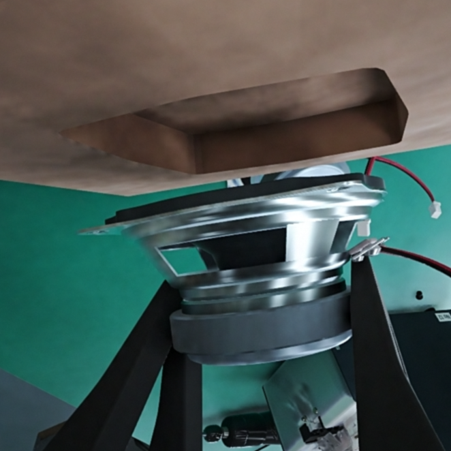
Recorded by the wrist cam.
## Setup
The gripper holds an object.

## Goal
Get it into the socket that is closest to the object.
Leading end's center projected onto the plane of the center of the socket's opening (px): (245, 146)
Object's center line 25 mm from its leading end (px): (264, 301)
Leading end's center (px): (250, 202)
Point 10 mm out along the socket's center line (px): (260, 179)
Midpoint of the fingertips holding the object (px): (267, 274)
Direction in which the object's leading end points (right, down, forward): [-0.14, -0.99, 0.10]

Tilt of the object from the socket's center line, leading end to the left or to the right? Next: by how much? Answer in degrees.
3 deg left

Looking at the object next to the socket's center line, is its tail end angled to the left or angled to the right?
Right

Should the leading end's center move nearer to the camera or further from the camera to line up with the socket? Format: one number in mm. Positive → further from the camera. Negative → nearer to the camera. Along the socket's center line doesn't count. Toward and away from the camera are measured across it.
-7.2

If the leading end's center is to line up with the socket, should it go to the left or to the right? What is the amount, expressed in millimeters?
2.9 mm right

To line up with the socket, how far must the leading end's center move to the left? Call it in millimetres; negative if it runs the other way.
-2.9

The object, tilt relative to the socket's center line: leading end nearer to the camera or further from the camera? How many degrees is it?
1 deg nearer
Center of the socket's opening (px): (256, 138)
